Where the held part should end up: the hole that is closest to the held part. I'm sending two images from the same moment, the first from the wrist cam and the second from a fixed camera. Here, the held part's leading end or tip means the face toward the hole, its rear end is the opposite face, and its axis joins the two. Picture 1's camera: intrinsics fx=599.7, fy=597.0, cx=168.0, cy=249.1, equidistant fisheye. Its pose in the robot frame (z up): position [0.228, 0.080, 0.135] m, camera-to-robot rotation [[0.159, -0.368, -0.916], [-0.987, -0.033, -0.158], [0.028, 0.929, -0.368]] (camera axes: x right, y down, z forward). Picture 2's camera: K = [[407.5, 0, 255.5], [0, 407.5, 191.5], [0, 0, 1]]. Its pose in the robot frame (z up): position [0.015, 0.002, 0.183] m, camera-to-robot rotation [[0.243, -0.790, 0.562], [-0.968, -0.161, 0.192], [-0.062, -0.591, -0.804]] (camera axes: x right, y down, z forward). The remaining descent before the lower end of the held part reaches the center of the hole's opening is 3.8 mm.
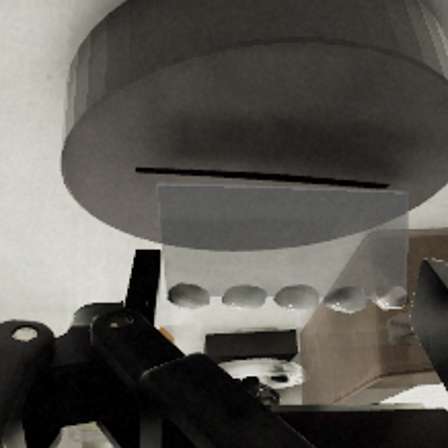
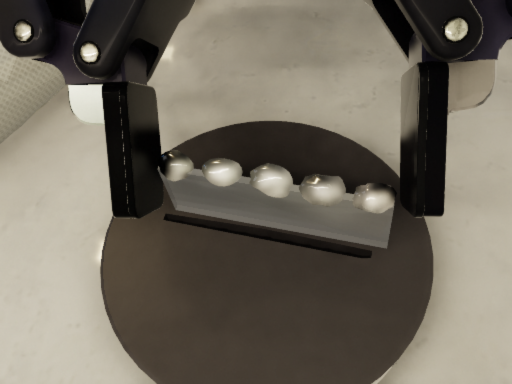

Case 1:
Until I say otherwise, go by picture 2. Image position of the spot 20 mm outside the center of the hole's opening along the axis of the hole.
[260, 202]
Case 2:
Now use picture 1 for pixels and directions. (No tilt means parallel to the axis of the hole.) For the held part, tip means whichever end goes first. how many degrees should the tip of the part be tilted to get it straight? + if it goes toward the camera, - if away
-8°
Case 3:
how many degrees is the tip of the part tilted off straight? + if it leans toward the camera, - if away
+8°
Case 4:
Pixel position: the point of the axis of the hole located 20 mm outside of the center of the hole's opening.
[278, 242]
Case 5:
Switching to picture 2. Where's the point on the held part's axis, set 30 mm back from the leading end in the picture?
[274, 184]
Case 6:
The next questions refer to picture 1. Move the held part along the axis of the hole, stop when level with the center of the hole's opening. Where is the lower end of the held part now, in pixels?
[289, 174]
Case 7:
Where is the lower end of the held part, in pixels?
[291, 186]
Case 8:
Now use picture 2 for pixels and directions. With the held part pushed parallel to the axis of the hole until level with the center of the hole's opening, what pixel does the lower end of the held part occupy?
[277, 231]
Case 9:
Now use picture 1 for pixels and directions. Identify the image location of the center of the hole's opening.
[270, 177]
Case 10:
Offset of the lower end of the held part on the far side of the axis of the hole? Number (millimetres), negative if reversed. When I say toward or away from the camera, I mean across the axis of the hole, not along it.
-0.1
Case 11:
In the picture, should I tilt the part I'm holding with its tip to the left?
Yes
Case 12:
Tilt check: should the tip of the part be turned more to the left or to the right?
left
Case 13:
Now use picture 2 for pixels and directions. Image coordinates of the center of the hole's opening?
[263, 233]
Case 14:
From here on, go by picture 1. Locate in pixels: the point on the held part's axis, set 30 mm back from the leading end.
[299, 292]
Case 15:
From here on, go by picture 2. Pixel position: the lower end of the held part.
[277, 225]
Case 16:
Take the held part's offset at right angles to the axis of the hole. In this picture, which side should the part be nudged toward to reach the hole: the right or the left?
It should be nudged toward the left.
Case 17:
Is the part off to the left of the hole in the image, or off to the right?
It's off to the right.
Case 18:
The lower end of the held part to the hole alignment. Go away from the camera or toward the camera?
toward
